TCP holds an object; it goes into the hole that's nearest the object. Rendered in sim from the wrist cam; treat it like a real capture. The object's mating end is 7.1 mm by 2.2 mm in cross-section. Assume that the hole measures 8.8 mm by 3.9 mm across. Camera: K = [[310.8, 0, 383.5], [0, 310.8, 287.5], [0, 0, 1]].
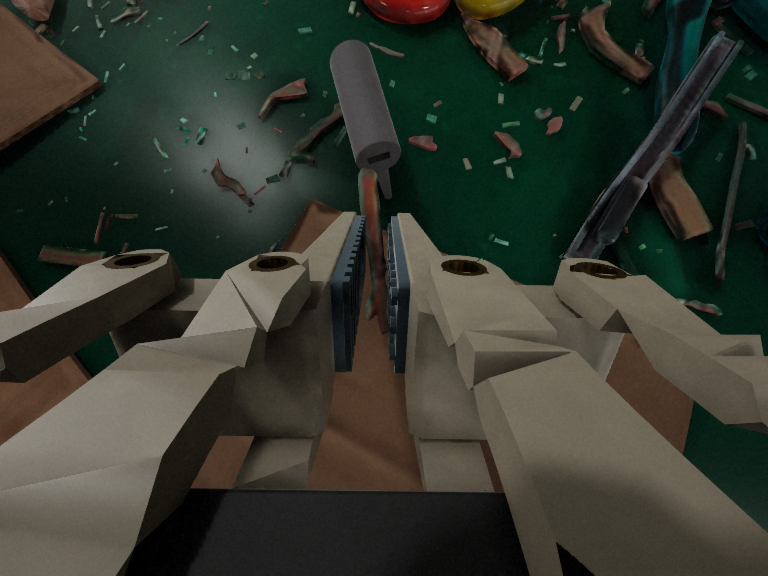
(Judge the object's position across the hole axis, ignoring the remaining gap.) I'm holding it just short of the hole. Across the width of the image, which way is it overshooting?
To the left.

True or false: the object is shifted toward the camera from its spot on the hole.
True

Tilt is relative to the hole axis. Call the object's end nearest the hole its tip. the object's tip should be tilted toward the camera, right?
no

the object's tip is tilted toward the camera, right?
yes

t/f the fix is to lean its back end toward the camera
true

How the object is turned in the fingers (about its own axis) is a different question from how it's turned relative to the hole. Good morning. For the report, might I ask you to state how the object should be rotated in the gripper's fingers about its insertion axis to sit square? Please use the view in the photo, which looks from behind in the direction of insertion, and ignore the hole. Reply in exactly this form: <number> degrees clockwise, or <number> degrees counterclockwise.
8 degrees clockwise

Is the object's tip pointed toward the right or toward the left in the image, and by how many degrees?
Toward the right, 9°
